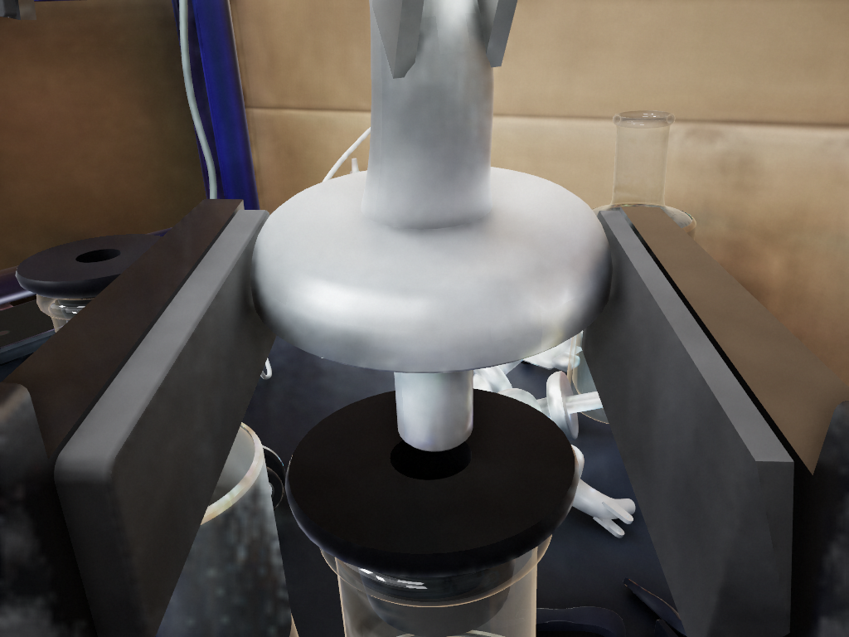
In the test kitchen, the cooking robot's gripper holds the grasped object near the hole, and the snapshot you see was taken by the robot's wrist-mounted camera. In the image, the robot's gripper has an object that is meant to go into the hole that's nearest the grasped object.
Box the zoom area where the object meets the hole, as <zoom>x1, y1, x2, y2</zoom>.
<zoom>220, 110, 660, 550</zoom>
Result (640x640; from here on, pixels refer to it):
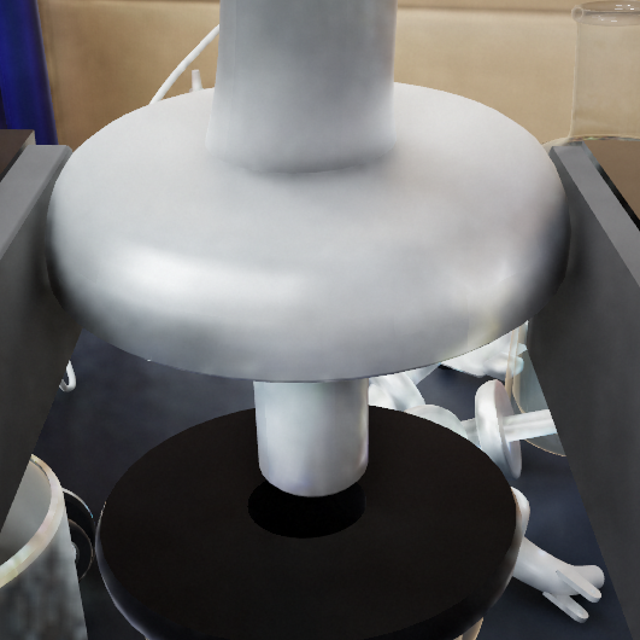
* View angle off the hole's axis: 56°
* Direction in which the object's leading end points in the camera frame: [0.03, 0.87, 0.48]

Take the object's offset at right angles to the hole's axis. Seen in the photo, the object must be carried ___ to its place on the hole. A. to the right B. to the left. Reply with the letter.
B
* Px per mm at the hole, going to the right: 12.7
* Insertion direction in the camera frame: [0.05, 0.92, 0.40]
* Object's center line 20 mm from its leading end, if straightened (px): (301, 221)
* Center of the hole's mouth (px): (307, 502)

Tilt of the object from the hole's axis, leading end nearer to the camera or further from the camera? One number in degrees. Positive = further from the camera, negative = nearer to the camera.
5

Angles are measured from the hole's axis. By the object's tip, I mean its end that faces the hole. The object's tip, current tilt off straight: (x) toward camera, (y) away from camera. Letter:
y
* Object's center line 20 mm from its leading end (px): (306, 231)

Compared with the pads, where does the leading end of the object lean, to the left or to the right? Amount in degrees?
Right, 3°
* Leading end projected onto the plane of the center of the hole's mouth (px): (315, 501)
